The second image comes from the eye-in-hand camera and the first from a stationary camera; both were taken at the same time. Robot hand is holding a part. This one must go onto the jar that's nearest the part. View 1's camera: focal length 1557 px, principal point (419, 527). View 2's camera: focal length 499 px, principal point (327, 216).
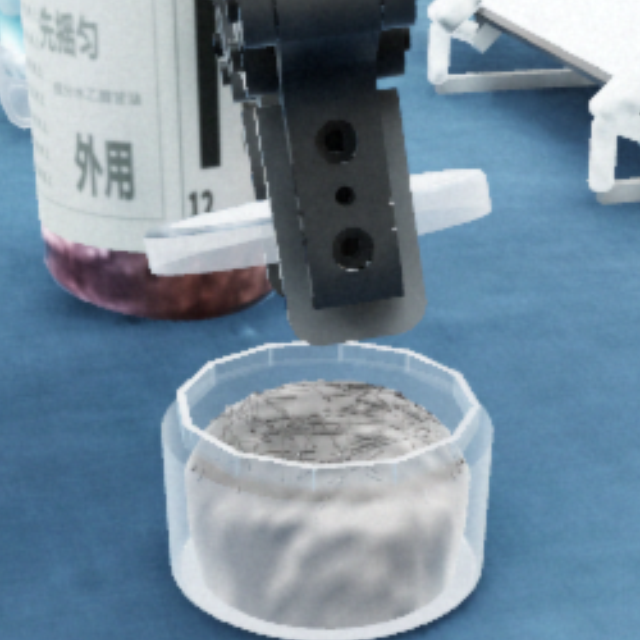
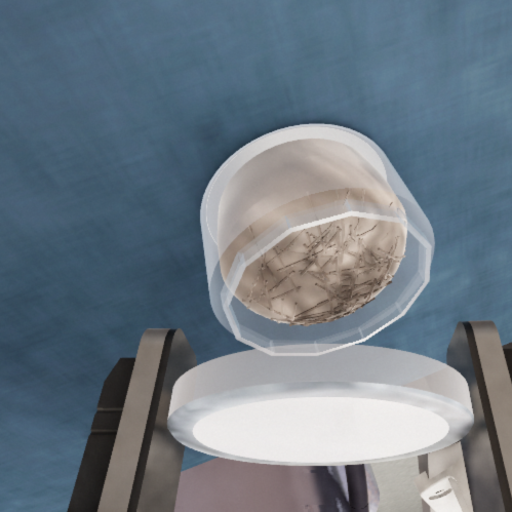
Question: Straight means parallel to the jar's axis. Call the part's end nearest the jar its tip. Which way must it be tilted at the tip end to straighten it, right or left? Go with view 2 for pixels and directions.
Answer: left

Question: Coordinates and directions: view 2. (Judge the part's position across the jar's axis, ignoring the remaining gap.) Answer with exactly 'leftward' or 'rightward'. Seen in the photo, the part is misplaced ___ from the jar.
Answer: leftward

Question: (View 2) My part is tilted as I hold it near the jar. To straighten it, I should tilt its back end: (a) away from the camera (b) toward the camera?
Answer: b
